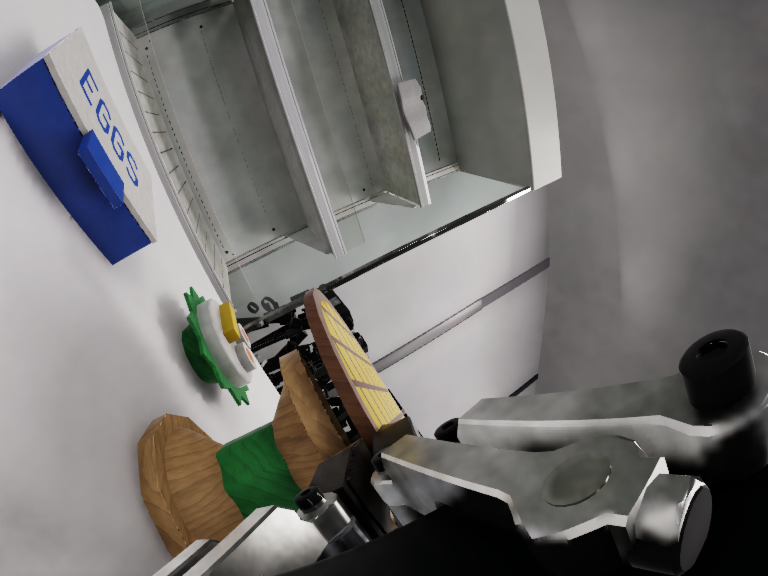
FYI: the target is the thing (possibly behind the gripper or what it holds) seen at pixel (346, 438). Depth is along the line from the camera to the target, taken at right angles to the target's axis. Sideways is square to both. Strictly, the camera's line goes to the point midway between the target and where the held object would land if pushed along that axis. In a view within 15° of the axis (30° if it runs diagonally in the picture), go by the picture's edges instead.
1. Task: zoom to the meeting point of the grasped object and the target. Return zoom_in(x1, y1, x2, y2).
zoom_in(230, 126, 680, 576)
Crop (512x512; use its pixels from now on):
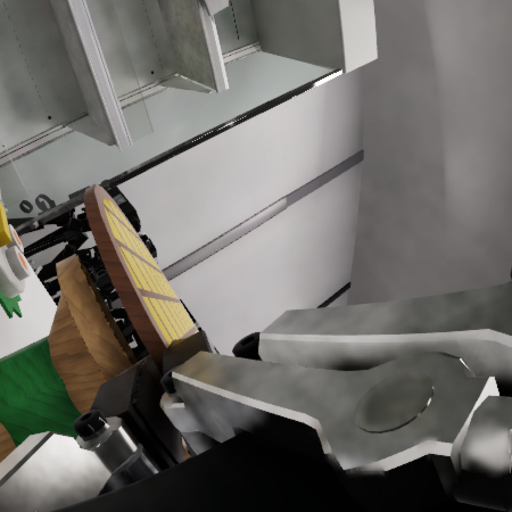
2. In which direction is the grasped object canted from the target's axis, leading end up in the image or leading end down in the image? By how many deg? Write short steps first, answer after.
Leading end at [179, 340]
10 mm back along its center line: [198, 329]
If it were straight, that would be at [197, 329]
The difference has a component of 0.0 px up in the image
At about 2.13 px/mm, that's 0.0 / 2.13 = 0.0 mm
Its rear end leans asin(0.0 / 10) = 0° that way
Answer: 0°
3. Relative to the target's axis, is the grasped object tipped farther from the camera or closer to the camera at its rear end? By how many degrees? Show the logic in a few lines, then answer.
If it were straight, the grasped object would be seen about 95° from end-on
It's seen about 84° from end-on
Its rear end leans 95 - 84 = 11° closer to the camera, so its leading end points farther from the camera
Answer: 11° closer
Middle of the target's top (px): [132, 355]
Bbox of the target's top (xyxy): [76, 255, 190, 453]
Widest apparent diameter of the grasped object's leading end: 355 px
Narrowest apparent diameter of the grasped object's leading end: 47 px
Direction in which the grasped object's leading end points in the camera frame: [-0.86, 0.50, -0.07]
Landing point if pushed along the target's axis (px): [137, 363]
